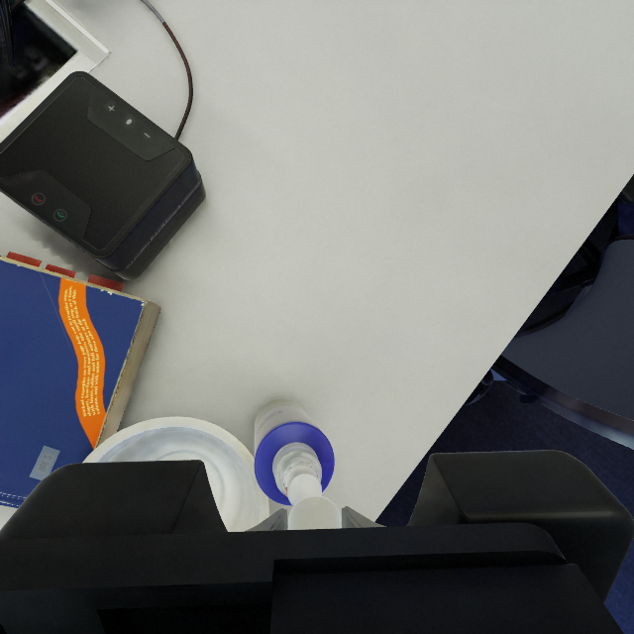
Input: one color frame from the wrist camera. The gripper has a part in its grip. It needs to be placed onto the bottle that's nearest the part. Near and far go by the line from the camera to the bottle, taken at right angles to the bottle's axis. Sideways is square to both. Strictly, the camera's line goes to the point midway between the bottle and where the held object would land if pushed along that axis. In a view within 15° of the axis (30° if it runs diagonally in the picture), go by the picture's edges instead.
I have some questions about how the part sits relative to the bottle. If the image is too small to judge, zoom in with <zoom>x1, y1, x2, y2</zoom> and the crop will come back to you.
<zoom>250, 450, 380, 580</zoom>
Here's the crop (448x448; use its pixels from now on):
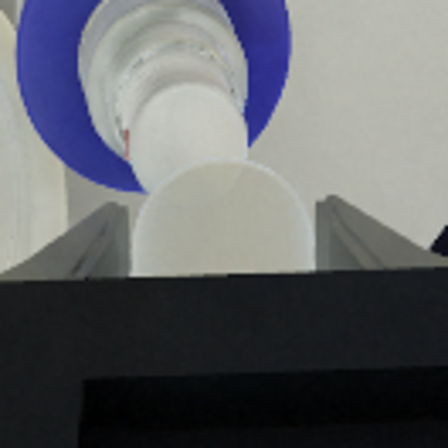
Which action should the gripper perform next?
Swing the part's rear end 10° right and 4° to the near side, pivoting on its leading end. Shift the part 2 mm to the near side. Then slide it straight on.
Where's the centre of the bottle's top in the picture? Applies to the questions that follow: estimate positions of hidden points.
(189,146)
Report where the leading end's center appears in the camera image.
(223,247)
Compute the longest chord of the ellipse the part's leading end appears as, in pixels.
183 px
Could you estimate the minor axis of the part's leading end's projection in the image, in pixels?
180 px
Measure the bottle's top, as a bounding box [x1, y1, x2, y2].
[129, 83, 248, 210]
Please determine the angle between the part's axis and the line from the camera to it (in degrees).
29°
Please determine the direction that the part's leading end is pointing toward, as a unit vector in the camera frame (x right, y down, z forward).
[-0.02, -0.02, 1.00]
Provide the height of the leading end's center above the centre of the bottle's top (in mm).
29 mm
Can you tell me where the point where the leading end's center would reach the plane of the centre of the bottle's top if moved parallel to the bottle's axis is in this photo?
(191,161)
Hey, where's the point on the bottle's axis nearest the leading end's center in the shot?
(221,229)
